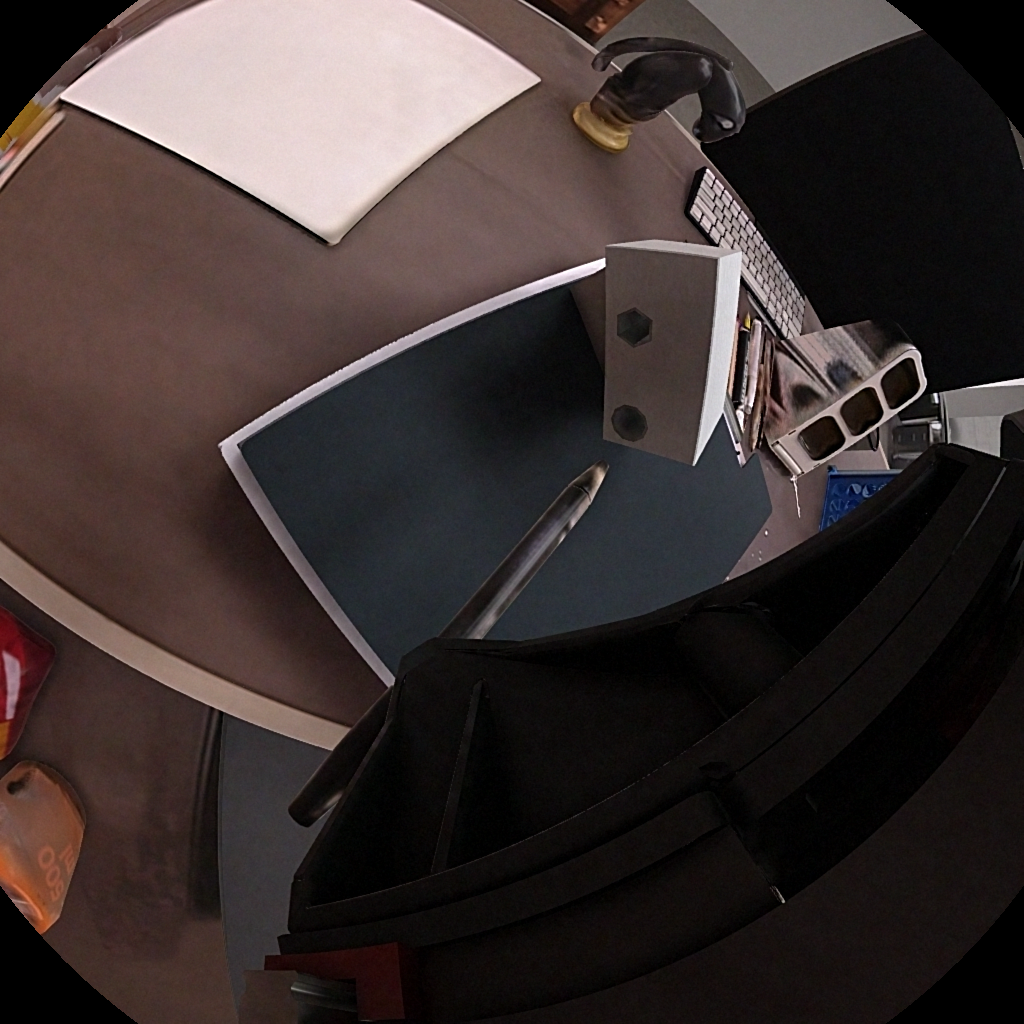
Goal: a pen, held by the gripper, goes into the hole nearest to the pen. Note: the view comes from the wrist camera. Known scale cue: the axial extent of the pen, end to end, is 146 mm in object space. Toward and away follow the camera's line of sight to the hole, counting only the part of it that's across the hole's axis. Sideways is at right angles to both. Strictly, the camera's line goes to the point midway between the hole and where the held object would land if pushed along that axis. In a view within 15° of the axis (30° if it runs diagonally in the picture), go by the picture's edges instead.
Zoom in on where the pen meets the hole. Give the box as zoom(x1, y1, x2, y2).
zoom(560, 390, 700, 530)
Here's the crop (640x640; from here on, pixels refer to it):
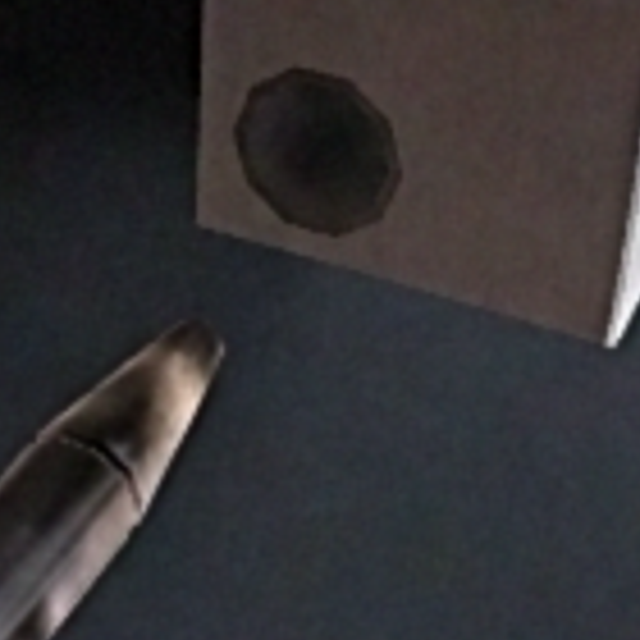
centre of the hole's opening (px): (316, 153)
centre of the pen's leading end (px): (202, 338)
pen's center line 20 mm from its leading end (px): (67, 504)
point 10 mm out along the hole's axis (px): (272, 200)
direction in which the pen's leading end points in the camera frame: [0.60, -0.65, 0.46]
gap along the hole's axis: 0.0300 m
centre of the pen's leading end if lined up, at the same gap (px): (169, 308)
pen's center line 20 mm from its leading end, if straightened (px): (80, 473)
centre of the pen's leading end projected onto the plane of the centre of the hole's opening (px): (345, 178)

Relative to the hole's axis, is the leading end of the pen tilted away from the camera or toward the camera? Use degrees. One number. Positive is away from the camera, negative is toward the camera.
-10.0

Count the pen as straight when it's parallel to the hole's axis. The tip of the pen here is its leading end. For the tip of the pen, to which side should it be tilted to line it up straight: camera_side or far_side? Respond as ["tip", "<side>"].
["tip", "far_side"]
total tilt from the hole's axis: 10.3°
